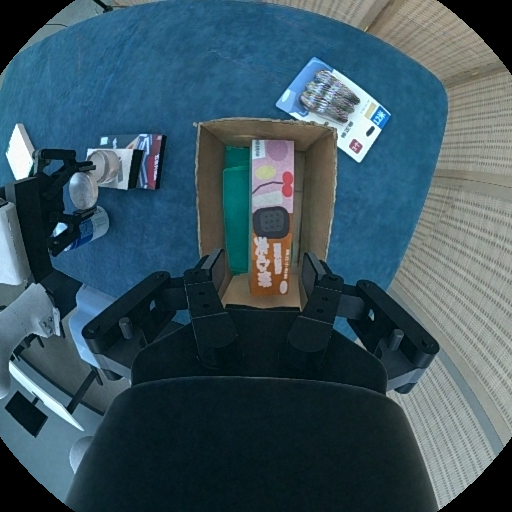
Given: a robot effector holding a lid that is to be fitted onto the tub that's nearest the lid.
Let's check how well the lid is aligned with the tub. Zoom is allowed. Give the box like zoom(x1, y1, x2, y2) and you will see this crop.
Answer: zoom(30, 140, 160, 270)
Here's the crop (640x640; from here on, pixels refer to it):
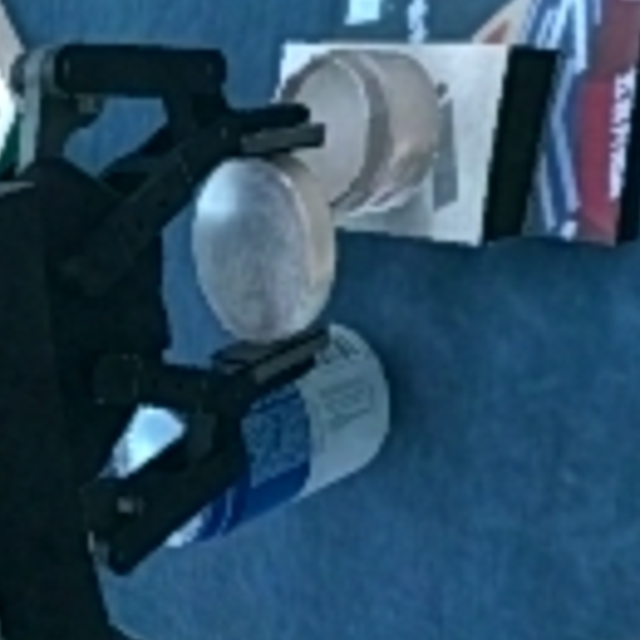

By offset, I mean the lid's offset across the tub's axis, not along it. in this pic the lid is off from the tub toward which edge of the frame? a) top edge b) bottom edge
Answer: b

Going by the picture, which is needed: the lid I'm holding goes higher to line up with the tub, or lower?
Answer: higher

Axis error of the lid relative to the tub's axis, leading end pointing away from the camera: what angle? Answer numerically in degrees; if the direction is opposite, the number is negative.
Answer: -1

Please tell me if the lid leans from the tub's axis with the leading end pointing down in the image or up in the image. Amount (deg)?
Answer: up, 5 degrees
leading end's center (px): (275, 241)
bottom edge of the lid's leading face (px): (287, 333)
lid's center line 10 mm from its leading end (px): (252, 248)
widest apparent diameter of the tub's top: 160 px
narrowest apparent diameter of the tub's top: 105 px
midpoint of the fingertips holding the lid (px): (303, 235)
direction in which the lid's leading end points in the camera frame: [0.08, -0.44, 0.89]
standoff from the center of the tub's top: 22.8 mm
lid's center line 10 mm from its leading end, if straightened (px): (253, 246)
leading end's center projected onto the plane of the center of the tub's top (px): (322, 232)
